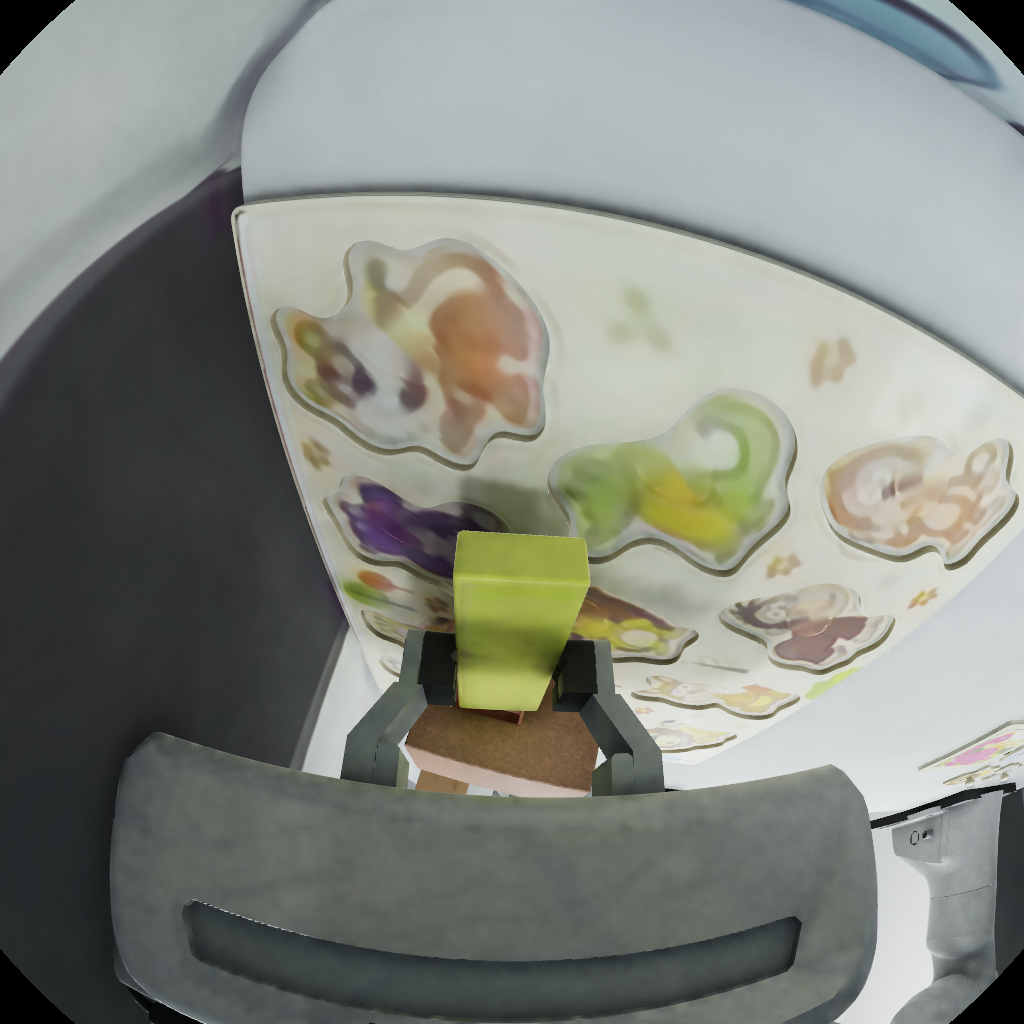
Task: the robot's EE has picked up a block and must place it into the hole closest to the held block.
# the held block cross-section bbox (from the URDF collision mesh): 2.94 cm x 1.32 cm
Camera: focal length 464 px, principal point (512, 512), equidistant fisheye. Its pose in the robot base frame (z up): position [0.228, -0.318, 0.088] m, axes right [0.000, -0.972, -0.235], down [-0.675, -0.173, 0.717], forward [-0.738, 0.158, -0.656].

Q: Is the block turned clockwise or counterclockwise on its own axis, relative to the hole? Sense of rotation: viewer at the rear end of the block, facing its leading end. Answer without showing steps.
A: counterclockwise
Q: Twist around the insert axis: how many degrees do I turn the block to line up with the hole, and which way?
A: 13°, clockwise
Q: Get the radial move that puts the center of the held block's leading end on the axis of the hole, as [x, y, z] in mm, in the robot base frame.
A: [0.4, 4.1, 2.0]
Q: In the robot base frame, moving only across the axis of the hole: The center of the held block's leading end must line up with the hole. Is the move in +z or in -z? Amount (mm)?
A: +z, 2 mm
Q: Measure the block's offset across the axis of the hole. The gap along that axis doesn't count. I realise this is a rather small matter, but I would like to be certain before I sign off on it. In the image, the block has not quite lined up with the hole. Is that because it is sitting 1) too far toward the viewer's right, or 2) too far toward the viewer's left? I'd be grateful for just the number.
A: 1
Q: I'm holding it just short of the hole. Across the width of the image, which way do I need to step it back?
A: To the left.
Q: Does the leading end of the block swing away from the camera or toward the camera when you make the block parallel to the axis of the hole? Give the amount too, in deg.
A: away, 1°
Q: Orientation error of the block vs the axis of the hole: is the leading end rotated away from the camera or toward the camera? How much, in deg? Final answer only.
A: toward, 1°
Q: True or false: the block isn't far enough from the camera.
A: False
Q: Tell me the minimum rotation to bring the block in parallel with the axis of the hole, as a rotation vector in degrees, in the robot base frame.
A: [0, -1, -1]
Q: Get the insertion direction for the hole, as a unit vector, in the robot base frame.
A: [-1.00, 0.09, 0.00]
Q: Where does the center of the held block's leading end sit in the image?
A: (498, 694)
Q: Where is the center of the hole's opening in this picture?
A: (486, 698)
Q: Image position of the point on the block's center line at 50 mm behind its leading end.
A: (509, 635)
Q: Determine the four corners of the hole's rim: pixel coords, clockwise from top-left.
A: (454, 672), (528, 692), (520, 725), (443, 704)
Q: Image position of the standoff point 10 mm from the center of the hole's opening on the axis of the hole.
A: (487, 690)
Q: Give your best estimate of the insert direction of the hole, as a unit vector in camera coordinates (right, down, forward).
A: [-0.09, 0.66, 0.75]
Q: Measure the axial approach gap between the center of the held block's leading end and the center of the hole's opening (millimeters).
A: 3 mm
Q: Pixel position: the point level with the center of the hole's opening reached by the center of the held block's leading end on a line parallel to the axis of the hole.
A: (498, 697)
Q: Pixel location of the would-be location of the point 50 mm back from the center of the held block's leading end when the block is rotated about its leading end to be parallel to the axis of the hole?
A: (510, 638)
